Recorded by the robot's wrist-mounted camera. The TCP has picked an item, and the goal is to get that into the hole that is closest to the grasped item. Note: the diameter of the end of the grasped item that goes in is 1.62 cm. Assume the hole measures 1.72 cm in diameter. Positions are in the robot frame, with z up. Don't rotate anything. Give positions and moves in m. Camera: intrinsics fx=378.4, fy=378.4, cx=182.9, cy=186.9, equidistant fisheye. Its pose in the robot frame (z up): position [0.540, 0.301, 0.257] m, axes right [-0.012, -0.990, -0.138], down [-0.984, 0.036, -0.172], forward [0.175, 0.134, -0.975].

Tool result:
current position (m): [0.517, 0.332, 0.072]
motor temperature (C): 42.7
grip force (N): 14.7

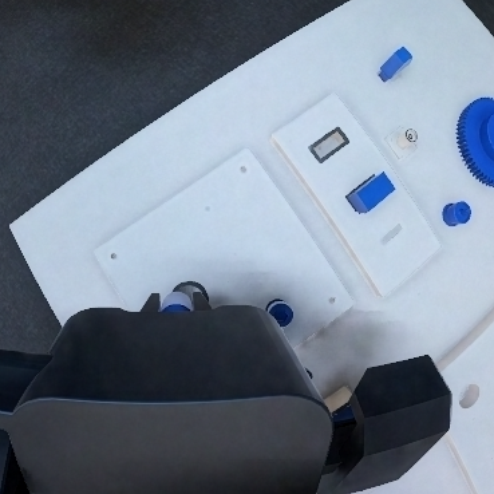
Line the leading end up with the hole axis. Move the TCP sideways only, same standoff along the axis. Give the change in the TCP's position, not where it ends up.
[0.002, -0.006, 0.000]
